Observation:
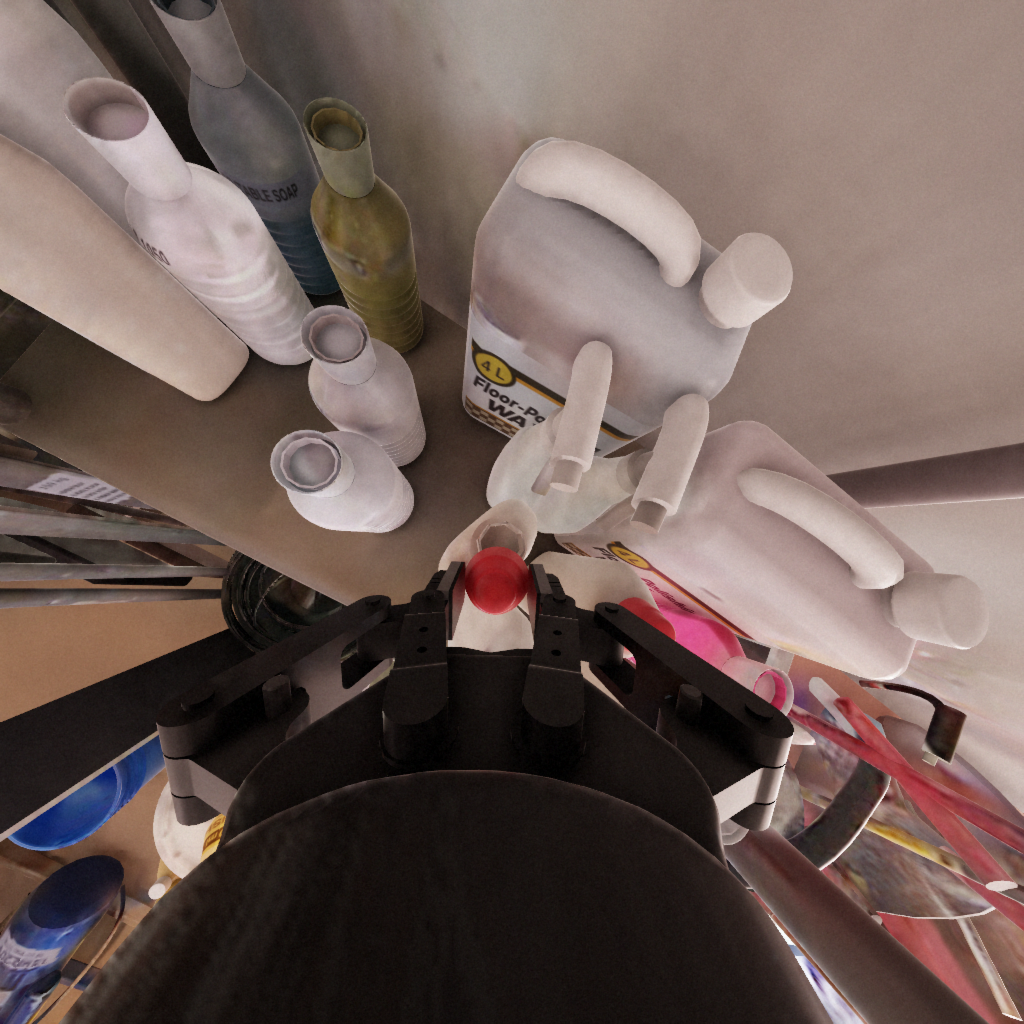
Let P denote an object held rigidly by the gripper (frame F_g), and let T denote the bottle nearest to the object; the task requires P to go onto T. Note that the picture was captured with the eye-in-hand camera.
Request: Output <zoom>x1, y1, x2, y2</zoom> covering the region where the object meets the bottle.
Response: <zoom>370, 440, 580, 650</zoom>
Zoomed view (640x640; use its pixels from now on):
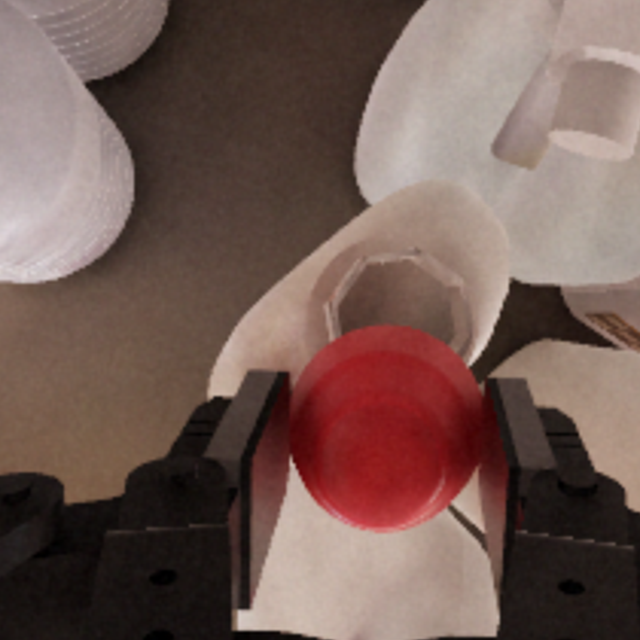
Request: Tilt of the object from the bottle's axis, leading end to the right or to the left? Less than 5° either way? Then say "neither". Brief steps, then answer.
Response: Leading end at (386, 423)
20 mm back along its center line: (383, 449)
If it were straight, that would be at (405, 441)
The difference has a component of 22.5 px to the left
At about 6.39 px/mm, that's 22.5 / 6.39 = 3.5 mm
Its tail end leans asin(3.5 / 20) = 10° that way, so its leading end points to the right
Answer: right
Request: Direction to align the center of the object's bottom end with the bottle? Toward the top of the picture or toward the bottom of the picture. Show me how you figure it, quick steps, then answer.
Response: Leading end at (386, 423), bottle at (403, 321)
Gap along the axis ≈ 10.0 mm
Pushed straight on, it lands at (378, 416)
Its miss has a component of 95.1 px toward the bottom of the picture
Scale that way ≈ 5.38 px/mm
Offset = 95.1 / 5.38 = 17.7 mm
Answer: up
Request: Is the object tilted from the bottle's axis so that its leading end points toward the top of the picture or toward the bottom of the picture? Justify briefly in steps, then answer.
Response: Leading end at (386, 423)
20 mm back along its center line: (383, 449)
If it were straight, that would be at (405, 441)
The difference has a component of 7.7 px toward the bottom of the picture
At about 6.57 px/mm, that's 7.7 / 6.57 = 1.2 mm
Its tail end leans asin(1.2 / 20) = 3° that way, so its leading end points toward the top of the picture
Answer: up
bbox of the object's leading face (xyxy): [287, 324, 485, 523]
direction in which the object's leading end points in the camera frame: [-0.02, 0.02, 1.00]
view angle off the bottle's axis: 10°
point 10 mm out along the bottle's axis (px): (412, 322)
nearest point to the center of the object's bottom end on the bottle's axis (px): (412, 322)
